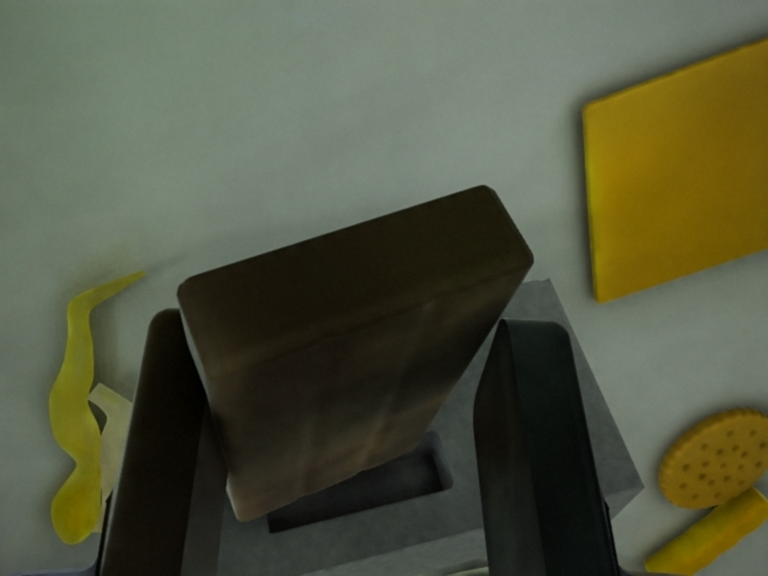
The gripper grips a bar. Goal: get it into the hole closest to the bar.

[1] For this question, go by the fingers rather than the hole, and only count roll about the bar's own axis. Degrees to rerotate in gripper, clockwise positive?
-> +24°
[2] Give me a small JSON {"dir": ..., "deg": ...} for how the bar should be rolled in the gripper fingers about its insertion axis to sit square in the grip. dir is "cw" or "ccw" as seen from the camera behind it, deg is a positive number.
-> {"dir": "cw", "deg": 24}
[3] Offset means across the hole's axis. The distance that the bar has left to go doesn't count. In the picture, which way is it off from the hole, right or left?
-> left
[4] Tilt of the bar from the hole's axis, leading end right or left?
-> left
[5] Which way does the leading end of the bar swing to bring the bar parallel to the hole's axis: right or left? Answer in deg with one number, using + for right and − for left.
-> 6
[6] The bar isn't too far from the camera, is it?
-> Yes, it is.
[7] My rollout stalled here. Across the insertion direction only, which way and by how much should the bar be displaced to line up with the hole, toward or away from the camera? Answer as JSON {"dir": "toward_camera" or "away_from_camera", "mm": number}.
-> {"dir": "toward_camera", "mm": 1.9}
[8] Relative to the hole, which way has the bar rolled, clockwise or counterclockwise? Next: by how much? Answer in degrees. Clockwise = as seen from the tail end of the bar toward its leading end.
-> counterclockwise, 11°
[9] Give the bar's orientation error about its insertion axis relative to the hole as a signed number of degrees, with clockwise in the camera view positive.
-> -11°
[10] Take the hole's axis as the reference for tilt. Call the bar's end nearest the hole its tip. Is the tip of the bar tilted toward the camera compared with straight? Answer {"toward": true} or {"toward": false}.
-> {"toward": false}
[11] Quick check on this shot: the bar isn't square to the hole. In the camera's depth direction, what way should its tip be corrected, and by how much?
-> Toward the camera, 6°
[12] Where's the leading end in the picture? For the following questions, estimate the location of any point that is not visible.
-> [320, 459]
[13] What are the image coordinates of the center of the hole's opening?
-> [355, 480]
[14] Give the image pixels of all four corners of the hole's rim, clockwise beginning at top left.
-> [255, 472], [437, 429], [455, 487], [265, 535]
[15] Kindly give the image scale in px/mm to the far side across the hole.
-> 5.5
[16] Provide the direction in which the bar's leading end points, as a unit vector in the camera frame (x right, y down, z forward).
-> [-0.13, 0.46, 0.88]
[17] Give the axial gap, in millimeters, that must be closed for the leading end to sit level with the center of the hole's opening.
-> 7.1 mm
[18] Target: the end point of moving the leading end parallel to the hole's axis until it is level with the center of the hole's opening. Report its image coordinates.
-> [322, 473]
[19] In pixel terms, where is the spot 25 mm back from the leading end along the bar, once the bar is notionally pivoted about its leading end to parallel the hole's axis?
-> [312, 398]
